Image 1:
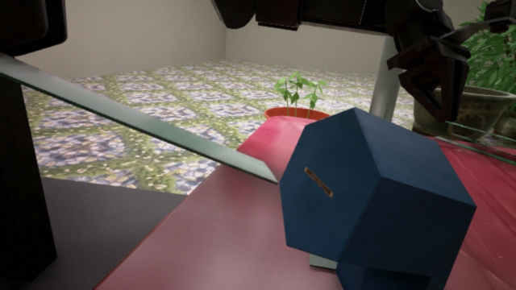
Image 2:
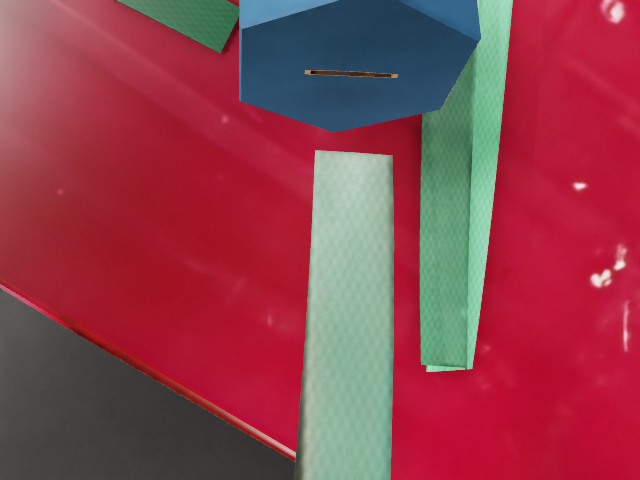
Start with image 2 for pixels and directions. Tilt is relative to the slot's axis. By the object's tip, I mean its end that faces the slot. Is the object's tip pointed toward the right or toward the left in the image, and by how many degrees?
Toward the right, 5.2°
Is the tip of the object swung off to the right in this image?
Yes.
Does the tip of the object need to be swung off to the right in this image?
No.
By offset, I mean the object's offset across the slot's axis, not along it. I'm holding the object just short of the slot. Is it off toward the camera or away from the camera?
It's off away from the camera.
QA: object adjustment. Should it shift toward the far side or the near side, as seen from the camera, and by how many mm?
Near side, 1.7 mm
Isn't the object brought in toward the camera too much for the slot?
No
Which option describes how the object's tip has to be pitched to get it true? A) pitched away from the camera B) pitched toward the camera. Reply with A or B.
B
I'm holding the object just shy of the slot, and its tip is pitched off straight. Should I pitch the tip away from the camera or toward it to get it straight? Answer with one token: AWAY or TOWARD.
TOWARD
